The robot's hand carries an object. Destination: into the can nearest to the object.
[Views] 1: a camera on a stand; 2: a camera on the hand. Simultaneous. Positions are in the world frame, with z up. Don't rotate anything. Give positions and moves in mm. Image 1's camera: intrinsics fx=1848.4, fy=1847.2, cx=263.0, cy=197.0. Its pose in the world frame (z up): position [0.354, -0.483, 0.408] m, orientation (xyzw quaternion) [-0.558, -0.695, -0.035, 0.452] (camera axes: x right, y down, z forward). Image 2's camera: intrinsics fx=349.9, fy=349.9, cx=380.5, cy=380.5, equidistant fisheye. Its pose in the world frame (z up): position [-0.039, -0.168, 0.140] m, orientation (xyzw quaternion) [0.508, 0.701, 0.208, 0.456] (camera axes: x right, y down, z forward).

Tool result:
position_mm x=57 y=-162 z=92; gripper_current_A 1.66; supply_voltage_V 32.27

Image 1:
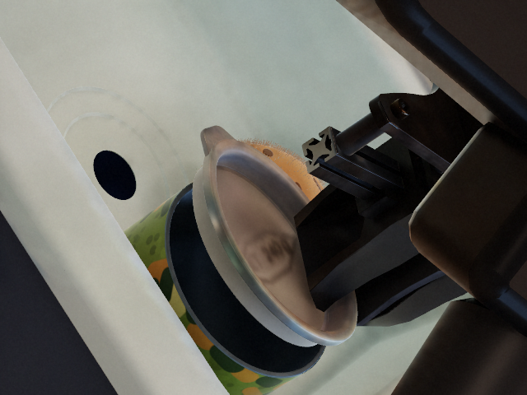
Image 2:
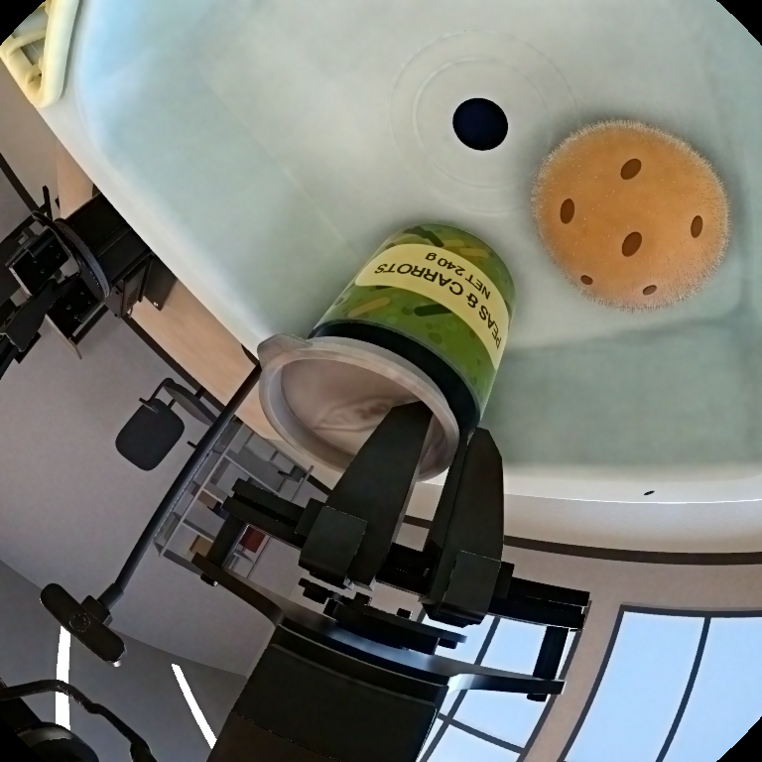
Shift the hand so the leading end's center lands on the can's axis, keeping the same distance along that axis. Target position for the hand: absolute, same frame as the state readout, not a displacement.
x=57 y=-157 z=92

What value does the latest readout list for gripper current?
1.66 A

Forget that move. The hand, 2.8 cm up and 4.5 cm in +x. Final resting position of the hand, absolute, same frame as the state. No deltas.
x=102 y=-162 z=120
